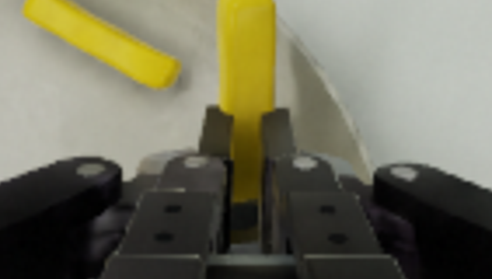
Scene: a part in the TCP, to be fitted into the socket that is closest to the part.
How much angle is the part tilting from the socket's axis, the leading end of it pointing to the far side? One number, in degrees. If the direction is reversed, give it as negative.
-0.4
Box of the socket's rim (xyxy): [199, 203, 259, 231]
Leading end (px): (241, 195)
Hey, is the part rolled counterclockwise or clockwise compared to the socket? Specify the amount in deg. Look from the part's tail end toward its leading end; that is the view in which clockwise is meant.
Unclear from this view: probably between 14.0 degrees counterclockwise and 44.0 degrees counterclockwise. A closer look or another angle would help.
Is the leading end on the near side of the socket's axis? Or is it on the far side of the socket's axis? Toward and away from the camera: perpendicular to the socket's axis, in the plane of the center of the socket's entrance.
Far side
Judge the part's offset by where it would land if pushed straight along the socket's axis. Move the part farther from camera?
No
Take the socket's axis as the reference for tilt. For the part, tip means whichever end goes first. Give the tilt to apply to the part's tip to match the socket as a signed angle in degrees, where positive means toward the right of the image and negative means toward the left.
+6.0°
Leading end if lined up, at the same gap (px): (229, 211)
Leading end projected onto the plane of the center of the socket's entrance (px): (242, 200)
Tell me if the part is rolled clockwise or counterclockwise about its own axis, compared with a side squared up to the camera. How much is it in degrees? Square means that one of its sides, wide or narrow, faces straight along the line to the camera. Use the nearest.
Unclear from this view: somewhere between 2.0 degrees clockwise and 28.0 degrees counterclockwise. I'd look again from closer, or from another side.
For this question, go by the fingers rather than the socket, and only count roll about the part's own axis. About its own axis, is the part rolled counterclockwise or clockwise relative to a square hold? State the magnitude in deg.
Hard to tell from this view: somewhere between 7.0 degrees counterclockwise and 37.0 degrees counterclockwise. A closer look or another angle would help.
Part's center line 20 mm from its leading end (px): (243, 123)
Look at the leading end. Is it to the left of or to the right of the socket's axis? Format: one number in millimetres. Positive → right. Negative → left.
3.4
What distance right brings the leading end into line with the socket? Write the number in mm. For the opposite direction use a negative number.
-3.4
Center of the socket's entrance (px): (230, 217)
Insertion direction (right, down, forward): [0.06, 0.95, 0.30]
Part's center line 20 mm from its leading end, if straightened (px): (235, 124)
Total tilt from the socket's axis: 6.0 degrees
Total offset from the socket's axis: 8.5 mm
